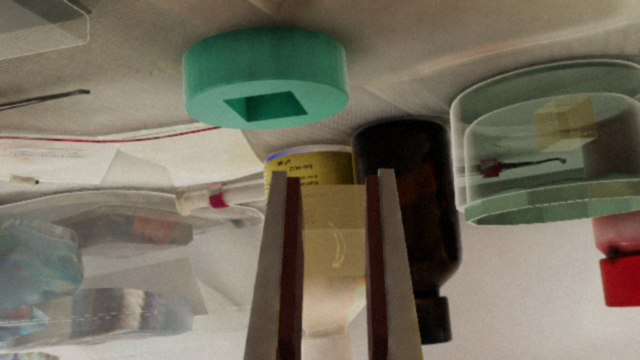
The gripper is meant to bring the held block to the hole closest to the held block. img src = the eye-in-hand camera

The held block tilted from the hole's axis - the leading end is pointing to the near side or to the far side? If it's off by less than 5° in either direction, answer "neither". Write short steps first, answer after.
If it were straight, the held block would be seen about 82° from end-on
It's seen about 52° from end-on
Its tail end leans 82 - 52 = 30° to the near side, so its leading end points to the far side
Answer: far side
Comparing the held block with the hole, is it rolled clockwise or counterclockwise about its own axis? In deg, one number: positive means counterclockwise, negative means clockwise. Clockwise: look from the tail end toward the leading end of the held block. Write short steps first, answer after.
Across its leading end, its midline runs from (302, 209) to (364, 208)
Matched to the hole, that would run from (303, 212) to (364, 205)
So it's rolled about 11° clockwise
Answer: -11
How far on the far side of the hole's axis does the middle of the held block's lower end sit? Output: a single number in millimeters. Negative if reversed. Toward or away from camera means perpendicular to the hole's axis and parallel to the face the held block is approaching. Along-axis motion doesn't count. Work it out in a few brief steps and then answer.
Leading end at (333, 209), hole at (267, 107)
Gap along the axis ≈ 30.5 mm
Pushed straight in, it lands at (324, 97)
Its miss has a component of 5.8 px to the near side
Scale that way ≈ 1.11 px/mm
Offset = 5.8 / 1.11 = 5.2 mm
Answer: -5.2
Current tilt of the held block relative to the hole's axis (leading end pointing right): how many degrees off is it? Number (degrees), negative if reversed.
5
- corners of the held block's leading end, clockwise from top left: (300, 184), (366, 183), (363, 231), (303, 232)
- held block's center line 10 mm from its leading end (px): (333, 240)
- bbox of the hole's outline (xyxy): [222, 90, 308, 122]
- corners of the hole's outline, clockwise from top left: (222, 100), (291, 90), (308, 114), (247, 122)
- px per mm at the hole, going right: 3.6
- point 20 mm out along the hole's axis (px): (272, 178)
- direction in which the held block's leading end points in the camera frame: [0.00, -0.76, 0.65]
